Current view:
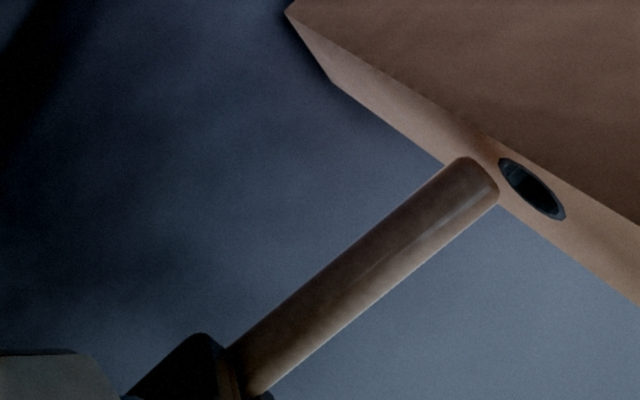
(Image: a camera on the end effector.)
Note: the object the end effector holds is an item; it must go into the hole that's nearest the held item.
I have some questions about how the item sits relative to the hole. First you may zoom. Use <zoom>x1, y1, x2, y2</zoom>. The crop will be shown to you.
<zoom>340, 50, 640, 350</zoom>
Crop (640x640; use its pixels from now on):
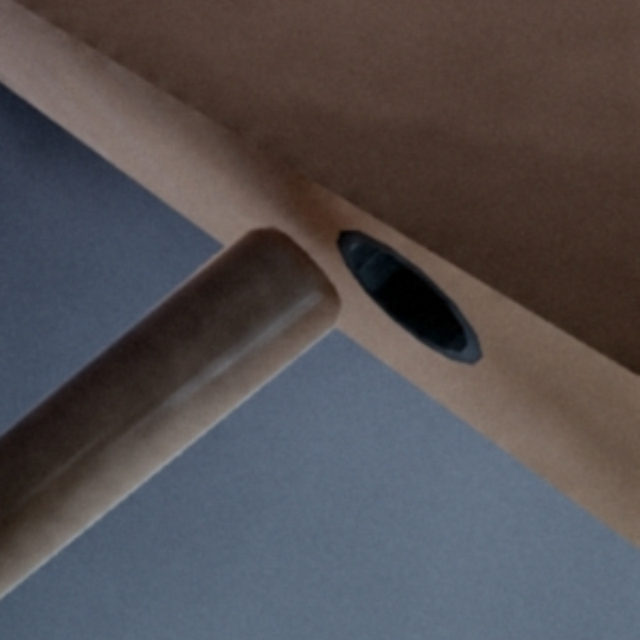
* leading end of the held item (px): [303, 267]
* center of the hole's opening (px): [406, 297]
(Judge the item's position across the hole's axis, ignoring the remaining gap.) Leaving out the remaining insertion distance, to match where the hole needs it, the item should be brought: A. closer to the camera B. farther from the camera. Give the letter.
A
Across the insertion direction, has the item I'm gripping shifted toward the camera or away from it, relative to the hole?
It has shifted away from the camera.
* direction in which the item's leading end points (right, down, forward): [0.76, -0.64, -0.07]
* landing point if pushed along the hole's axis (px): [336, 237]
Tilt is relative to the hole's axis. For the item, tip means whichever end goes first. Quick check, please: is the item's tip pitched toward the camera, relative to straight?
Yes
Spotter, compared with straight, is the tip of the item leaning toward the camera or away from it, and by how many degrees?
Toward the camera, 2°
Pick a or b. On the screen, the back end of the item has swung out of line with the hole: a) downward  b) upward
b
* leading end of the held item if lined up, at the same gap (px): [371, 327]
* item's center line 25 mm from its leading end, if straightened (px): [51, 493]
